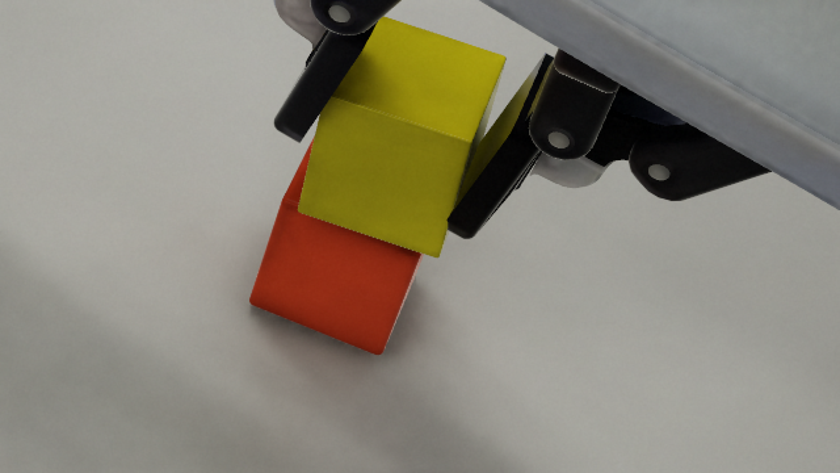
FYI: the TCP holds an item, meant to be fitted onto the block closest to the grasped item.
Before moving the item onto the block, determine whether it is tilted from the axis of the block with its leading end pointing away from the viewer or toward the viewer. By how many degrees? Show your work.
Leading end at [387, 191]
20 mm back along its center line: [407, 114]
If it were straight, that would be at [413, 116]
The difference has a component of 0.6 px away from the viewer
At about 3.16 px/mm, that's 0.6 / 3.16 = 0.2 mm
Its top leans asin(0.2 / 20) = 1° that way, so its leading end points toward the viewer
Final answer: Toward, 1°
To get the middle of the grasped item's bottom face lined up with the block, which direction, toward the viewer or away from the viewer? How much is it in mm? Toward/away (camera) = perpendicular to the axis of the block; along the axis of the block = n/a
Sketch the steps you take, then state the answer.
Leading end at [387, 191], block at [371, 183]
Gap along the axis ≈ 3.6 mm
Pushed straight on, it lands at [382, 204]
Its miss has a component of 16.5 px toward the viewer
Scale that way ≈ 3.18 px/mm
Offset = 16.5 / 3.18 = 5.2 mm
Final answer: Away, 5.2 mm
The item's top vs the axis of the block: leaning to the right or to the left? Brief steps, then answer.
Leading end at [387, 191]
20 mm back along its center line: [407, 114]
If it were straight, that would be at [413, 116]
The difference has a component of 6.1 px to the left
At about 5.15 px/mm, that's 6.1 / 5.15 = 1.2 mm
Its top leans asin(1.2 / 20) = 3° that way, so its leading end points to the right
Final answer: Left
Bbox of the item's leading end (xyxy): [296, 125, 473, 260]
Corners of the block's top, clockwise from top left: [323, 115], [457, 167], [421, 254], [280, 199]
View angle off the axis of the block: 50°
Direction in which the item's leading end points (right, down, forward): [-0.21, 0.74, 0.64]
